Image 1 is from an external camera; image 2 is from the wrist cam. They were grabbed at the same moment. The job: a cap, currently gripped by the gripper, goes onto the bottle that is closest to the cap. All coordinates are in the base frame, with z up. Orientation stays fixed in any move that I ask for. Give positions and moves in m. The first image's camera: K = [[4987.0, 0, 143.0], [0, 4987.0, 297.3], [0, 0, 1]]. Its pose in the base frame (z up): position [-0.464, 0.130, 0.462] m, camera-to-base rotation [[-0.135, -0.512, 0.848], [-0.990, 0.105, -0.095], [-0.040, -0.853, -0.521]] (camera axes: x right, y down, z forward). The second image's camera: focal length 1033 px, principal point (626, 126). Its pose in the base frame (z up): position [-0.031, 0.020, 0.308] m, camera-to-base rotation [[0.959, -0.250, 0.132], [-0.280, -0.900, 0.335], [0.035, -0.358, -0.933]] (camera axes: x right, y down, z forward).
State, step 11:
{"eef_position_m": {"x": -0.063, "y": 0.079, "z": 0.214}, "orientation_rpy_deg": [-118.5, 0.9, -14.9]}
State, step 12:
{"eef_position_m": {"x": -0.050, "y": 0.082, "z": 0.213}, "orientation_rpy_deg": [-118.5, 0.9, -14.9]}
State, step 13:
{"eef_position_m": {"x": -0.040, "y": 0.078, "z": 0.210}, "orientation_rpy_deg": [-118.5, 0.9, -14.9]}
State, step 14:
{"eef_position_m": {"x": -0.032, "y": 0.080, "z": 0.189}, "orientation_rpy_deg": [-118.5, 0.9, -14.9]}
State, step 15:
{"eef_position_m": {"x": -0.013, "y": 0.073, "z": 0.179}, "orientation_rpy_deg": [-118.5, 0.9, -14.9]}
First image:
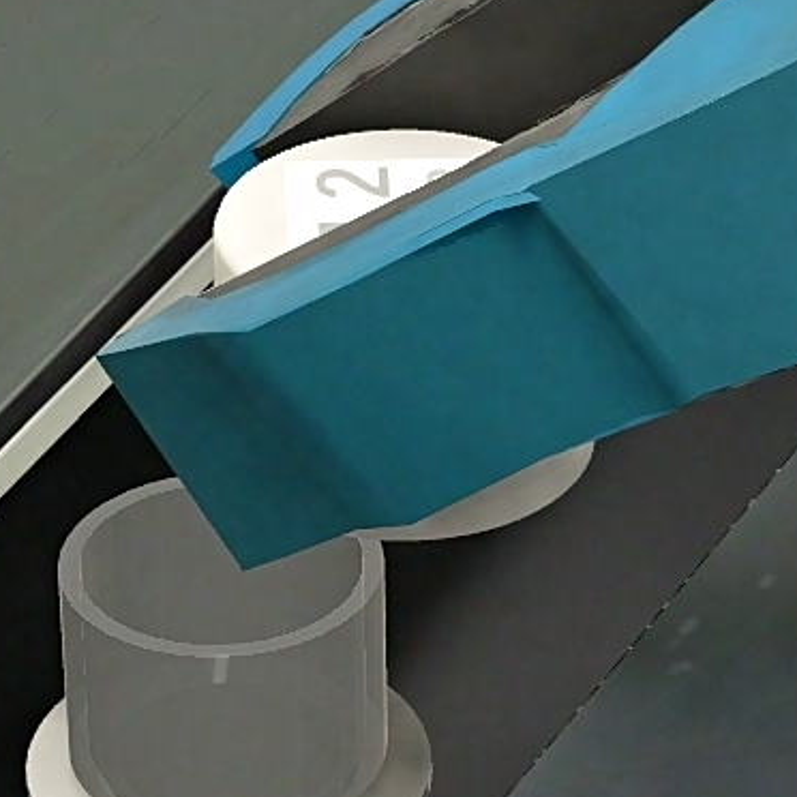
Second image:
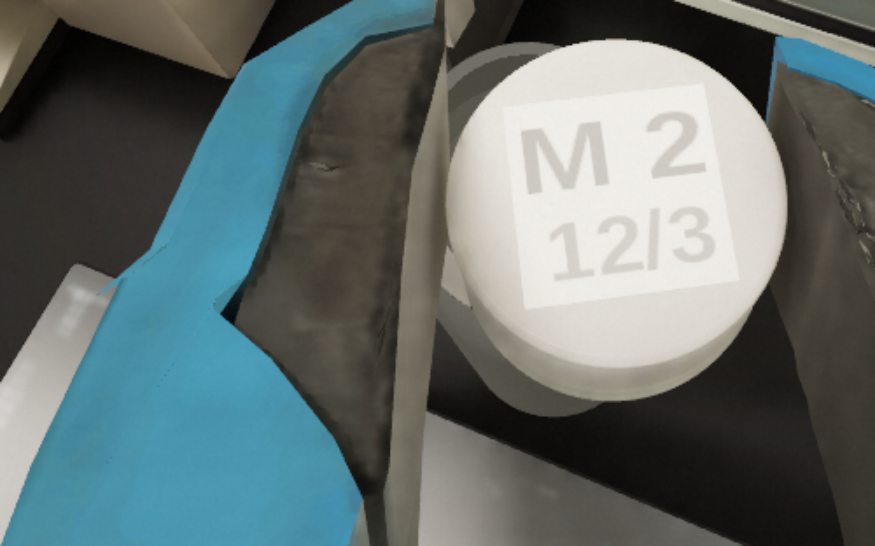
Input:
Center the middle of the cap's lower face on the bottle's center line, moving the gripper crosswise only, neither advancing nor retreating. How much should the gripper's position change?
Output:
{"x": -0.007, "y": 0.021, "z": 0.000}
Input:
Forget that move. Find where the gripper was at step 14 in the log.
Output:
{"x": -0.032, "y": 0.080, "z": 0.189}
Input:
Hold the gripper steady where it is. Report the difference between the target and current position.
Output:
{"x": 0.000, "y": 0.000, "z": 0.000}
